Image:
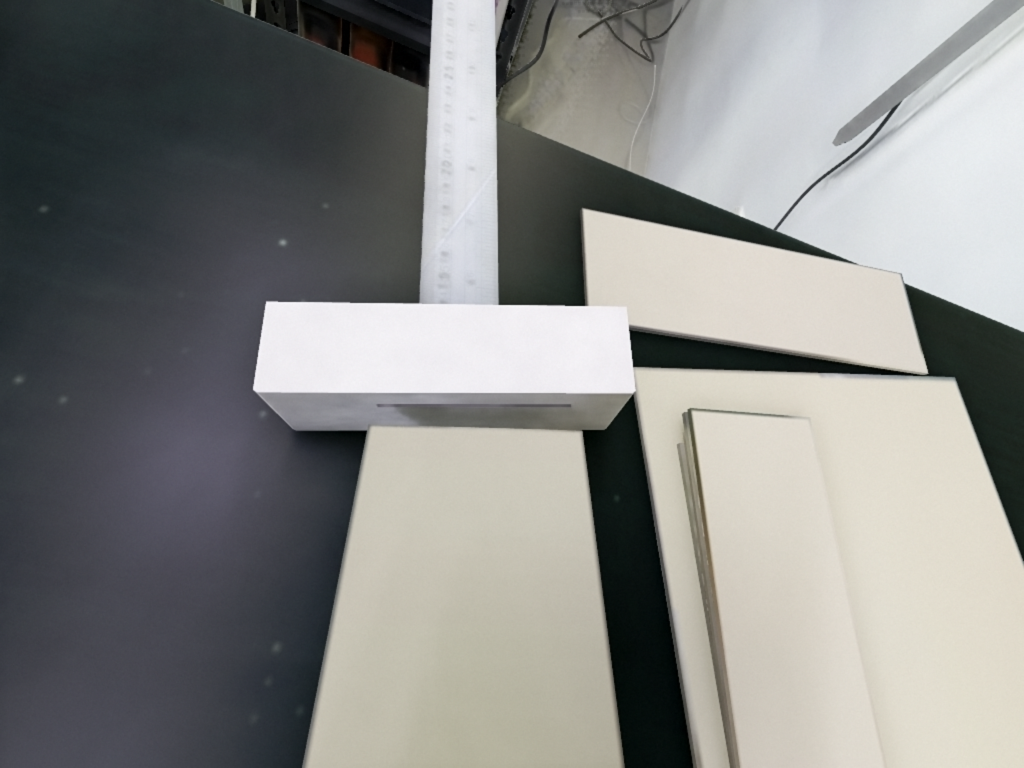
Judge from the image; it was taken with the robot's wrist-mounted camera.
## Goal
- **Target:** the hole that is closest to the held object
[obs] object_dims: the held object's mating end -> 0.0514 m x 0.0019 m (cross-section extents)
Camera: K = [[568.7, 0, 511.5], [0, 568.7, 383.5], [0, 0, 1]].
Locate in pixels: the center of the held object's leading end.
(476, 429)

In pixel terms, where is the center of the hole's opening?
(475, 405)

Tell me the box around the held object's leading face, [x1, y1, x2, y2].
[368, 423, 582, 435]

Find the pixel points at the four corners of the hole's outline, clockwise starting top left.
(376, 403), (572, 404), (571, 407), (377, 407)

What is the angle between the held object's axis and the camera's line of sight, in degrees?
52

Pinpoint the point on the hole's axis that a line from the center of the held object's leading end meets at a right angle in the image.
(475, 442)

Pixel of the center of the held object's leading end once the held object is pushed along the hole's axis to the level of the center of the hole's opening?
(476, 390)

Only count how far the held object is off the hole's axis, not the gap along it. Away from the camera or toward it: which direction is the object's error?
Toward the camera.

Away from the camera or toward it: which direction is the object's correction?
Away from the camera.

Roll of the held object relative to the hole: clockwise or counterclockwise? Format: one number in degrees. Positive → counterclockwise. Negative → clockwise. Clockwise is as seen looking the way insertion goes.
-1

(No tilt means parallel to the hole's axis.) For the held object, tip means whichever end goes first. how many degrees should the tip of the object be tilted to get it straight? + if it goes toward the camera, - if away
+21°

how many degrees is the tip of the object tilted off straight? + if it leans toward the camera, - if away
-21°

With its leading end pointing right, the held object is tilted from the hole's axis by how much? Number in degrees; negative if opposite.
+1

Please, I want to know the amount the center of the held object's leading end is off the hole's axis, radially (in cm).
1.2
